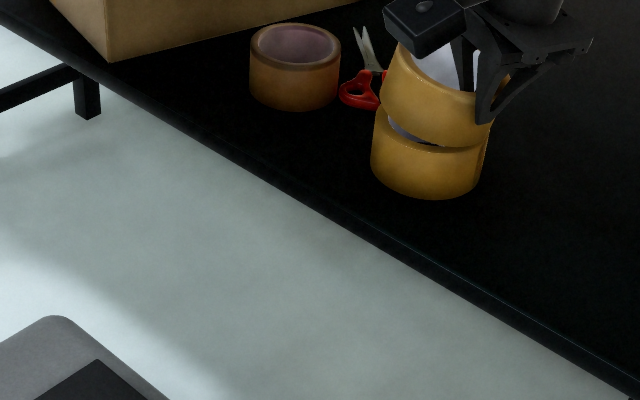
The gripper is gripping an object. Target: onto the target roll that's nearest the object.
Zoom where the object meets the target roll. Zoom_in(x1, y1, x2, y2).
zoom_in(310, 0, 550, 240)
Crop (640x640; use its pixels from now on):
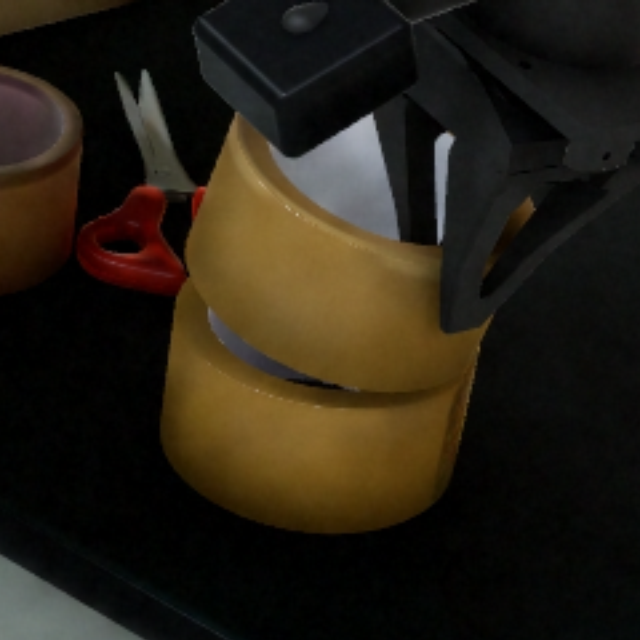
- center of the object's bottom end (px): [331, 292]
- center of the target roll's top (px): [327, 321]
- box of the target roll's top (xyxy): [174, 241, 479, 409]
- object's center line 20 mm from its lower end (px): [353, 241]
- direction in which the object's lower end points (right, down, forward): [-0.27, 0.72, 0.64]
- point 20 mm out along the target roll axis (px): [336, 267]
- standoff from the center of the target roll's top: 10.9 mm
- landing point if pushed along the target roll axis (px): [326, 322]
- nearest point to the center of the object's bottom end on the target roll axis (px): [332, 292]

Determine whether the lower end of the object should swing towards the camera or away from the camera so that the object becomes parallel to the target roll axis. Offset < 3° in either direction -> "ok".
ok

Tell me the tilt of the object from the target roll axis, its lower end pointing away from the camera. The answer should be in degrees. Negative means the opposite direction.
+1.3

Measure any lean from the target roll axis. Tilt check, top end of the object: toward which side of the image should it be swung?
Left
